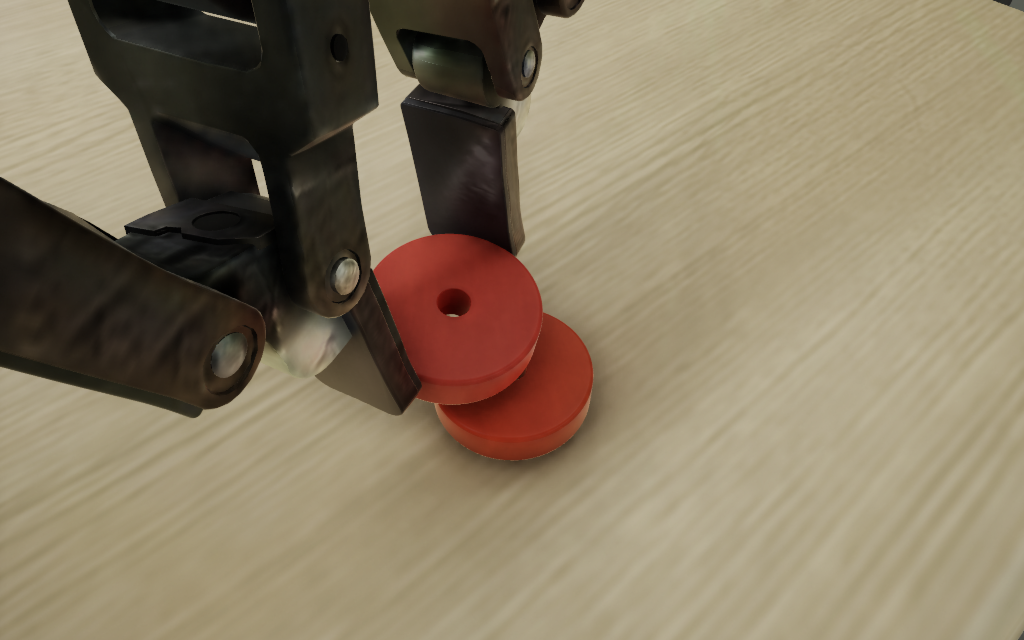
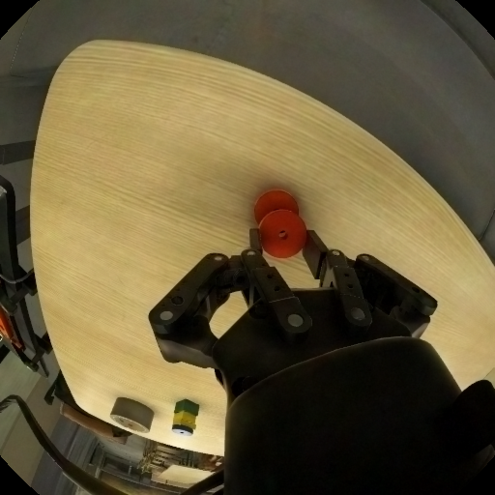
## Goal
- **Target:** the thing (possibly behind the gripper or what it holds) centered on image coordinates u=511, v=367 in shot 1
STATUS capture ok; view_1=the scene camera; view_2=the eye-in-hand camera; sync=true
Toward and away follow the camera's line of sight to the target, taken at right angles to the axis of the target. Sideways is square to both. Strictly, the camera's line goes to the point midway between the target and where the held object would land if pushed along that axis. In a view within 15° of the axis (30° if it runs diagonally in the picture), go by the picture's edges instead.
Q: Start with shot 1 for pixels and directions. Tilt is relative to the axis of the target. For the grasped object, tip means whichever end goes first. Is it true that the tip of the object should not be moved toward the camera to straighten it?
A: No

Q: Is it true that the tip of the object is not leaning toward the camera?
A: Yes

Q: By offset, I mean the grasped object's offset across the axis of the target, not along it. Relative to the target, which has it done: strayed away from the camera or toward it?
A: away

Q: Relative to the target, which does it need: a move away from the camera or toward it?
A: toward

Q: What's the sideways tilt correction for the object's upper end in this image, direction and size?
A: Left, 7°

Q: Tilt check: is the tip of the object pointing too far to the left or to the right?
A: left

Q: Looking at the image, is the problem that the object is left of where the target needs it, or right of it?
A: It's left of it.

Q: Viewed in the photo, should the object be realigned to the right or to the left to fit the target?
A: Right

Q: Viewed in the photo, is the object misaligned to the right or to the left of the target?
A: Left
